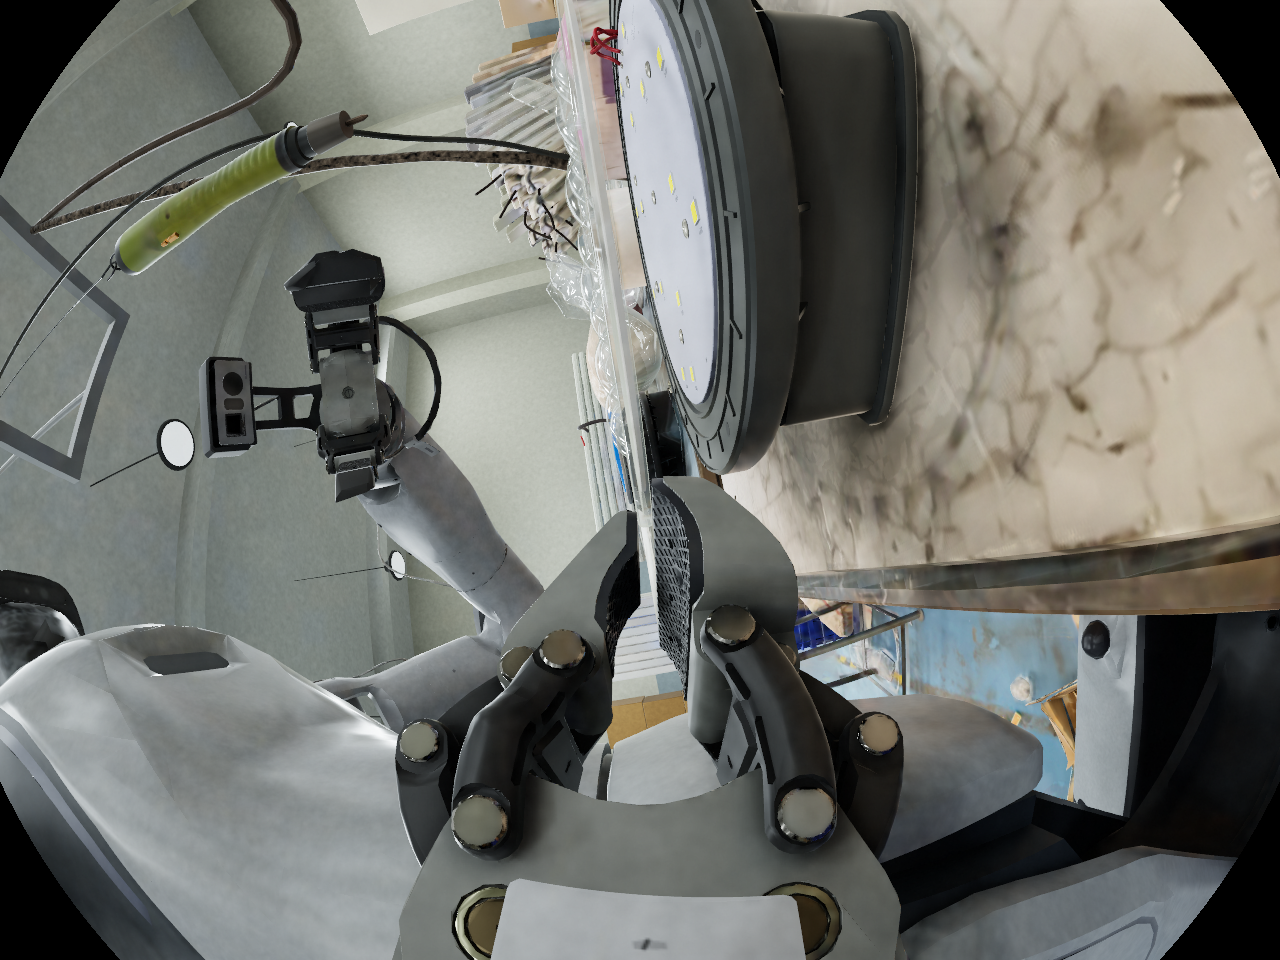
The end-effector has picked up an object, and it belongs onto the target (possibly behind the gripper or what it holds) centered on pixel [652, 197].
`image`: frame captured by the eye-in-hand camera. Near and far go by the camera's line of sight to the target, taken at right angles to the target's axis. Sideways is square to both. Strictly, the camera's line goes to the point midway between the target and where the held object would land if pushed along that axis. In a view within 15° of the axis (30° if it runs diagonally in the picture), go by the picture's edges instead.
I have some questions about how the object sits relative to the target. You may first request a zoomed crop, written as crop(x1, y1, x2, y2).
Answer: crop(240, 0, 970, 730)
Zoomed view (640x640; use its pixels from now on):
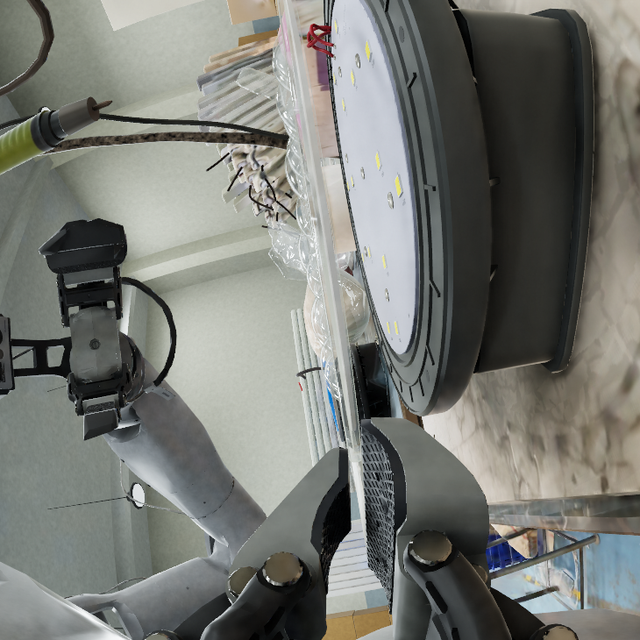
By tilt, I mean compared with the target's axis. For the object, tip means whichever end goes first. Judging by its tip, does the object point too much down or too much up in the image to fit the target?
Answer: down
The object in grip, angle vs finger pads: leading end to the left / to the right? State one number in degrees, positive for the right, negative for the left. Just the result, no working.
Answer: 83
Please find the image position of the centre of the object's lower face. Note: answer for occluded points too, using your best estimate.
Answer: (320, 214)
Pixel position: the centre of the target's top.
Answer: (361, 173)
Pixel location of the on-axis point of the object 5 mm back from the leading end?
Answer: (308, 216)
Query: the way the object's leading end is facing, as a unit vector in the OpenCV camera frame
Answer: [0.99, -0.16, 0.01]
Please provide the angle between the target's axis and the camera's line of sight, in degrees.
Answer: 82
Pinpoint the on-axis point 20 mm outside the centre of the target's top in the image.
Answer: (313, 181)
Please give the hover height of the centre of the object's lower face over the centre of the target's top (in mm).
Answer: 19.5
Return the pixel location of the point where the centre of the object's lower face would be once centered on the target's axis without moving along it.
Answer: (314, 180)
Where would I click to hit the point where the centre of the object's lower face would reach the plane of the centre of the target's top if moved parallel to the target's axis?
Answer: (368, 206)
